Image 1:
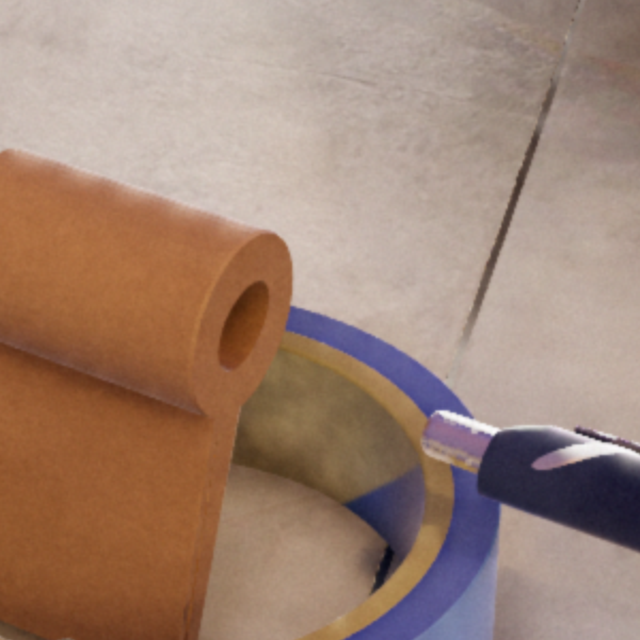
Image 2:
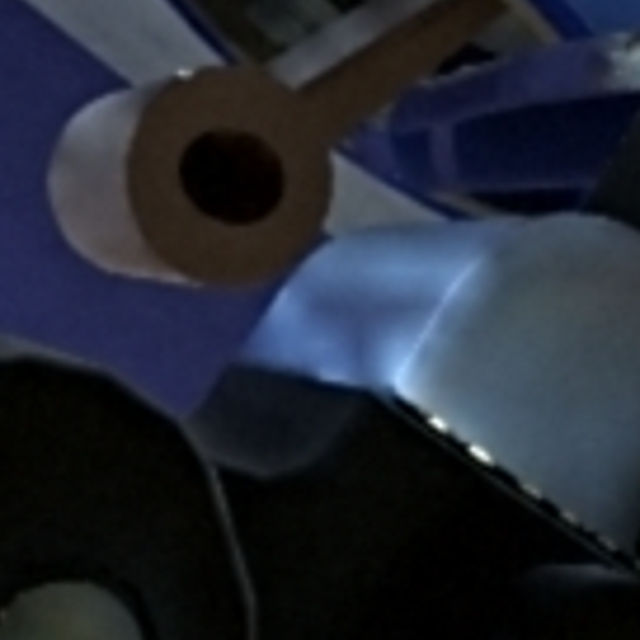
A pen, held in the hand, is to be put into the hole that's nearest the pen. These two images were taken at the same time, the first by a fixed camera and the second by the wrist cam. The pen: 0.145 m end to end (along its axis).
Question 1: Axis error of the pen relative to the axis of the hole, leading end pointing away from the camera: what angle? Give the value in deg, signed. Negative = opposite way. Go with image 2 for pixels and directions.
0
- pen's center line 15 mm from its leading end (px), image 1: (532, 467)
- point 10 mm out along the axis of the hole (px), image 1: (309, 348)
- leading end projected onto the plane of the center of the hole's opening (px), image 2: (269, 156)
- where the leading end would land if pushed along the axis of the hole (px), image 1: (236, 362)
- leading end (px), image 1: (427, 429)
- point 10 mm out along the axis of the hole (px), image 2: (263, 174)
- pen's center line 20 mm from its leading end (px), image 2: (473, 132)
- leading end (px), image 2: (374, 145)
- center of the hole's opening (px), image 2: (232, 176)
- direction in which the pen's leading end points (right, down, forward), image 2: [-0.53, 0.10, 0.84]
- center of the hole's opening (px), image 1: (244, 325)
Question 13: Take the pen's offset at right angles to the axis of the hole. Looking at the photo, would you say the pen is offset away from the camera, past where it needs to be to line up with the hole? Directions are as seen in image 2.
Yes
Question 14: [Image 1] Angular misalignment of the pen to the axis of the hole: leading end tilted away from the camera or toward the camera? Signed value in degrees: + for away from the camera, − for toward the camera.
-1
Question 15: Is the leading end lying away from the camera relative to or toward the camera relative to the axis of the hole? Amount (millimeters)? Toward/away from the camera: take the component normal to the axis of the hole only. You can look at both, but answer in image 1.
1 mm away
